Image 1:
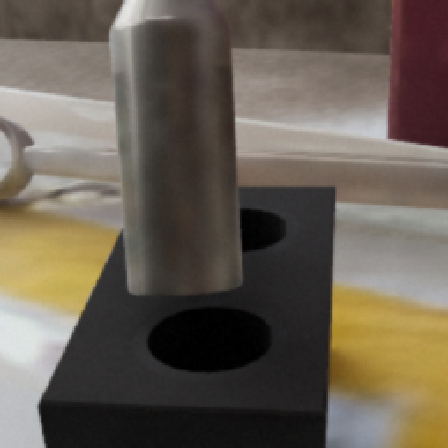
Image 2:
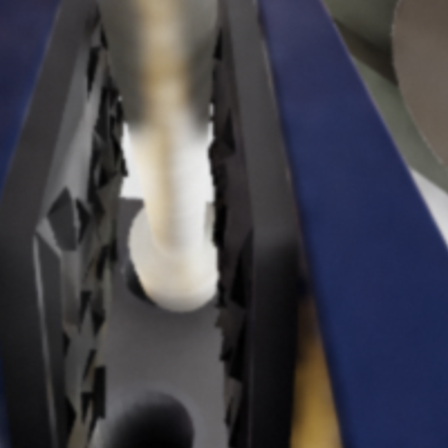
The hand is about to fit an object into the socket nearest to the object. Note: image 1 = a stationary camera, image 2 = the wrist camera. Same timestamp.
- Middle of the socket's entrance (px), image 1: (209, 337)
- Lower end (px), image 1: (185, 289)
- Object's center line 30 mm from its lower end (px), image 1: (174, 75)
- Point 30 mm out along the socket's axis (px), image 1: (199, 137)
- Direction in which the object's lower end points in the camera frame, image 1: [0.05, 0.98, 0.21]
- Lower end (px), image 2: (181, 270)
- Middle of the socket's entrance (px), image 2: (165, 267)
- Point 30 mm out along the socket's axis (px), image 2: (157, 186)
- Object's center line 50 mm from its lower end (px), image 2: (173, 226)
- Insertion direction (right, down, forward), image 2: [-0.01, 0.59, 0.80]
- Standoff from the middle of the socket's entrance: 5.8 mm
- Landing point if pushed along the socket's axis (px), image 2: (182, 284)
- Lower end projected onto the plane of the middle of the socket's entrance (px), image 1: (187, 323)
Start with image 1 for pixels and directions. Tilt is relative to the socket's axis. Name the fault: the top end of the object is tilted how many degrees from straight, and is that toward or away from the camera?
22 degrees away from the camera
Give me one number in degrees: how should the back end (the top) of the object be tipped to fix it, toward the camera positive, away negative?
+22°
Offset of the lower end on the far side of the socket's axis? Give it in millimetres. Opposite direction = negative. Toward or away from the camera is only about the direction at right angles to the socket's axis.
4.6
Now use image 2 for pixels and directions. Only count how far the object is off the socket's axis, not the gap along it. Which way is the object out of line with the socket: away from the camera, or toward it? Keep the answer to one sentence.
It is out of line toward the camera.
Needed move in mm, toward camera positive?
-4.6 mm
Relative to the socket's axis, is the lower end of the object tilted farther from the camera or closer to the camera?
Farther
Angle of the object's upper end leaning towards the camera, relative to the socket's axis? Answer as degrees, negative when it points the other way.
22
